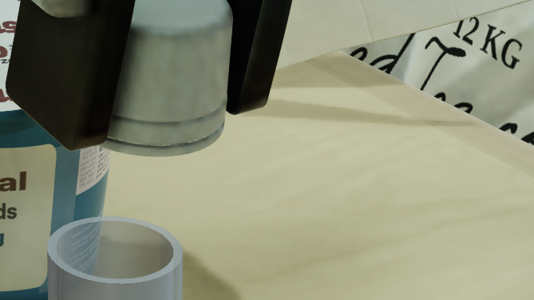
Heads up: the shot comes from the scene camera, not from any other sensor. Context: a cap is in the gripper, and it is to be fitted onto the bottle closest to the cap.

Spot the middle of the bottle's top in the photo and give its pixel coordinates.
(114, 248)

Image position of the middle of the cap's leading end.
(139, 117)

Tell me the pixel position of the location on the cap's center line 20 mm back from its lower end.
(153, 16)

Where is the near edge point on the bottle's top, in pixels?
(113, 283)

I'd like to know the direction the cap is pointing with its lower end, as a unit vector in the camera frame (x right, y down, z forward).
[-0.17, 0.87, 0.47]

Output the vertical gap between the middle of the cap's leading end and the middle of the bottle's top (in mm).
25 mm

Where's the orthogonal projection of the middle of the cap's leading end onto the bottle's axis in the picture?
(120, 127)

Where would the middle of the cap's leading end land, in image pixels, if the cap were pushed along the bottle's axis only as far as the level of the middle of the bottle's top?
(133, 238)

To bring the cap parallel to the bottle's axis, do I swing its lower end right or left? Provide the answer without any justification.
right

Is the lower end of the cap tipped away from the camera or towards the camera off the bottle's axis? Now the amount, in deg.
towards, 1°

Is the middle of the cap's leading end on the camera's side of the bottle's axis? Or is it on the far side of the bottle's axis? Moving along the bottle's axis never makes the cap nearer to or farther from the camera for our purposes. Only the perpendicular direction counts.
far side

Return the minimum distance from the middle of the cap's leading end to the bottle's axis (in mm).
5 mm
